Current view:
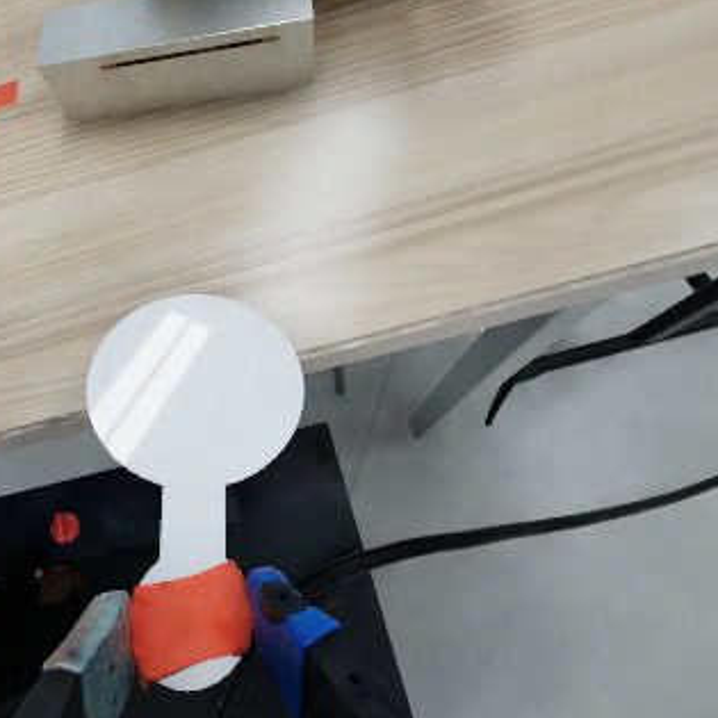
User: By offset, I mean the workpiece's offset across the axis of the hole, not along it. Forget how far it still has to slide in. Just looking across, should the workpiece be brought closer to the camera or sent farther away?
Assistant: farther away
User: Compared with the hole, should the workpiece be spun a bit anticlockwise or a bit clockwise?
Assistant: anticlockwise
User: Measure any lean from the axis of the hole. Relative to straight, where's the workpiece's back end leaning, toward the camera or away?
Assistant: It's leaning toward the camera.
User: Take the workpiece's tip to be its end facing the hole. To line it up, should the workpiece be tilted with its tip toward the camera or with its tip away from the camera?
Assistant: Tilt it 10.6° with its tip toward the camera.
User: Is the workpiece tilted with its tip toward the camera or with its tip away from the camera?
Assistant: It's tilted 10.6° with its tip away from the camera.
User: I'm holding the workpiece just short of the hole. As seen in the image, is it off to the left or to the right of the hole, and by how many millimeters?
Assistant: To the right, 7.6 mm
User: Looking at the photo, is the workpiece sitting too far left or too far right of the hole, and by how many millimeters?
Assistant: Too far right, 7.6 mm
